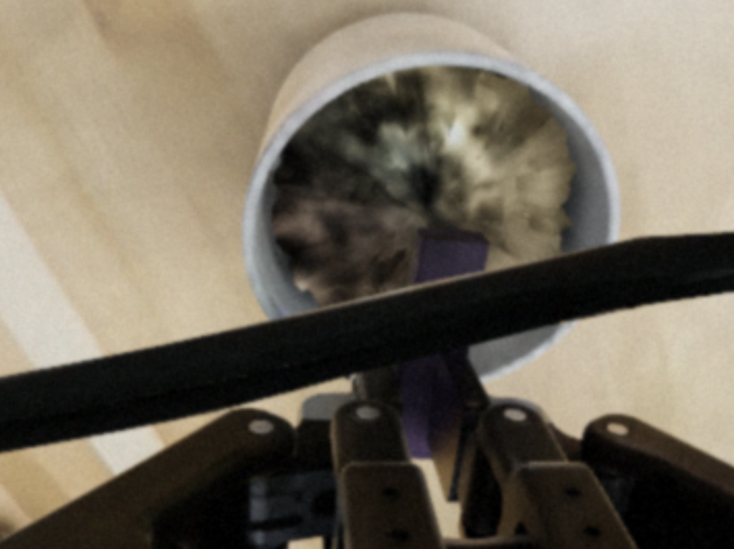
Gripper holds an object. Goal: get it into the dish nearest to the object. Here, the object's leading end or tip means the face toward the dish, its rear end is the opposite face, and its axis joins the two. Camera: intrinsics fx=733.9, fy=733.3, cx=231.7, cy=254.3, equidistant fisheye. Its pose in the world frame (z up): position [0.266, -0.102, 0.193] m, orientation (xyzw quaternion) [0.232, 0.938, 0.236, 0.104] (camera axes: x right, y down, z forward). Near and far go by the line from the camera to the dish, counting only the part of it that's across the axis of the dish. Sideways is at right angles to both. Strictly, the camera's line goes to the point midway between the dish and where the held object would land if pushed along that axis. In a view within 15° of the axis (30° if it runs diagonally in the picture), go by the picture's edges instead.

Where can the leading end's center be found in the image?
[430, 343]
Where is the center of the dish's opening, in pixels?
[438, 244]
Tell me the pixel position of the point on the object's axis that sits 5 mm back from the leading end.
[434, 354]
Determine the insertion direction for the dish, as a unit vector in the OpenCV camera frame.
[0.09, -0.49, 0.87]
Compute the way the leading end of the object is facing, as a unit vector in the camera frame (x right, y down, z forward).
[0.09, -0.37, 0.93]
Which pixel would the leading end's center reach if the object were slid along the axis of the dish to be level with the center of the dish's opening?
[427, 329]
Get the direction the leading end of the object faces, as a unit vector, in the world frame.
[0.06, 0.12, -0.99]
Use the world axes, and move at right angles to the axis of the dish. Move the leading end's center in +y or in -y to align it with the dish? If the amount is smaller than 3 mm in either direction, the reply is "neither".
-y
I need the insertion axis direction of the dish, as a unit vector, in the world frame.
[0.00, 0.00, -1.00]
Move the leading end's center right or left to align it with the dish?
Right
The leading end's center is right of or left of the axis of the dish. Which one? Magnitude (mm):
Left, 7 mm
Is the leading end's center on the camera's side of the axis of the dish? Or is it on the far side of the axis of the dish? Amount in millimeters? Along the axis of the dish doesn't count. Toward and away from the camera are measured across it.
Far side, 21 mm
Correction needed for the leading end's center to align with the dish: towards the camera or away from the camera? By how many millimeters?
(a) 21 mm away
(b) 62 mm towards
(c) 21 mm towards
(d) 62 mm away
c
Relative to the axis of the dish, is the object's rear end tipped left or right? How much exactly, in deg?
Right, 2°
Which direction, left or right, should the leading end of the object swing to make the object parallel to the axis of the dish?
Right
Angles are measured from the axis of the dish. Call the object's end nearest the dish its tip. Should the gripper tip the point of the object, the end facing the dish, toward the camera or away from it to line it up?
Toward the camera
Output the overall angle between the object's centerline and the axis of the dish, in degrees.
8°
